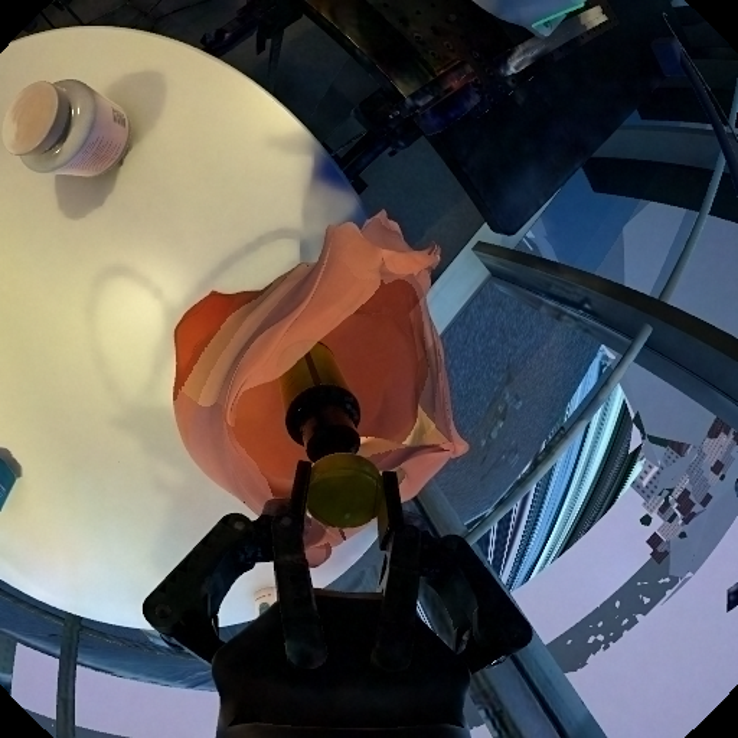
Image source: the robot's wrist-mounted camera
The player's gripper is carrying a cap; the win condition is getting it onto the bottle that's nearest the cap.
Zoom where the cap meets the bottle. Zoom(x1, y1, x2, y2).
zoom(260, 400, 410, 550)
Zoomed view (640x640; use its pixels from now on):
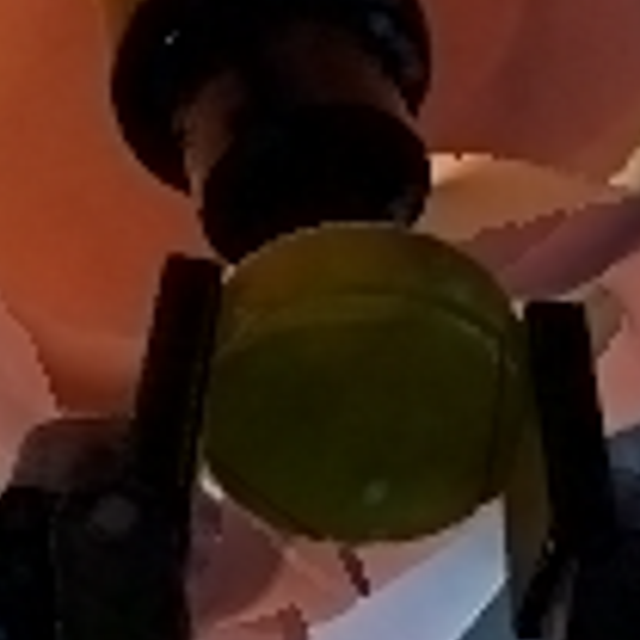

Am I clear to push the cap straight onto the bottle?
Not yet. Swing the cap's tail end 13 deg right and 10 deg away from the camera, pivoting on its leading end. Move the cap 1 mm right and 4 mm toward the camera. Then push it straight on.

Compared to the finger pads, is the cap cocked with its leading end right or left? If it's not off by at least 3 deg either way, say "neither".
neither

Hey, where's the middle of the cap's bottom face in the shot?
[362, 348]

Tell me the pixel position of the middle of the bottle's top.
[317, 197]

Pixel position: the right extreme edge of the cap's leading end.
[517, 315]

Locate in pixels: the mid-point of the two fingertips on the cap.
[365, 333]

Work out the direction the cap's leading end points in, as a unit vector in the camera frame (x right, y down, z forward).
[-0.06, -0.36, 0.93]

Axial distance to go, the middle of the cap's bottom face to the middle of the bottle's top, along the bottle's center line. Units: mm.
25 mm

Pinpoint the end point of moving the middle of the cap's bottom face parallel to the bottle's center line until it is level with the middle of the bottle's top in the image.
[316, 221]
